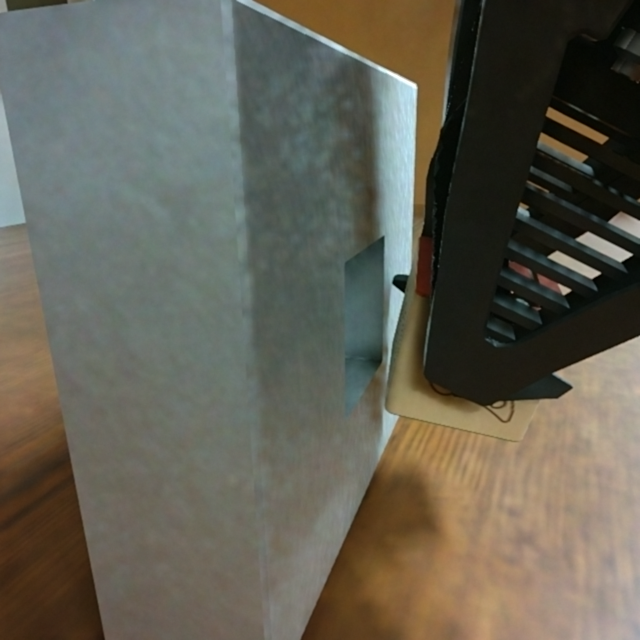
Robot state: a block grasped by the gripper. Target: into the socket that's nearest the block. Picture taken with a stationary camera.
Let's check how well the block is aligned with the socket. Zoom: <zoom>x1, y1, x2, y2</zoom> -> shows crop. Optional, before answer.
<zoom>240, 170, 560, 490</zoom>
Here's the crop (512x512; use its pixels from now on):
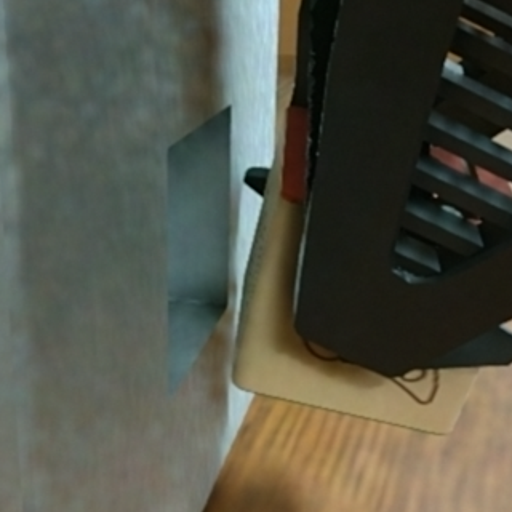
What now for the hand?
Swing the block's back end 7° toward the top of the picture and 14° nearer to the camera, pivoting on its leading end. Twist it 11° clockwise, as seen from its back end. Move the block 0.8 mm toward the bottom of the picture and 6.6 mm nearer to the camera. Then push it straight in.
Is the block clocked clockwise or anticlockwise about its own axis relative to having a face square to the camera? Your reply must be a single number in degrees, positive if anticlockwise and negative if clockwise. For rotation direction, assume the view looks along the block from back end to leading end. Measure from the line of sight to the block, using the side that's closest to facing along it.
30
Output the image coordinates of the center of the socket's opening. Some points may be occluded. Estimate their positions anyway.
x=202, y=240
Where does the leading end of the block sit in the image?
x=258, y=239
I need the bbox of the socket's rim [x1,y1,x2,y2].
[166, 103, 231, 402]
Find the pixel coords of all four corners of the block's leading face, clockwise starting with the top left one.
x=285, y=101, x=279, y=195, x=228, y=389, x=243, y=271
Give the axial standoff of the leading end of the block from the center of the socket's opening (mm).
6.3 mm
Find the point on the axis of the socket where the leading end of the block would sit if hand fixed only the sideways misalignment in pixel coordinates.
x=248, y=244
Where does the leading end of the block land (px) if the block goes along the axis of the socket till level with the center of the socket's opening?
x=214, y=236
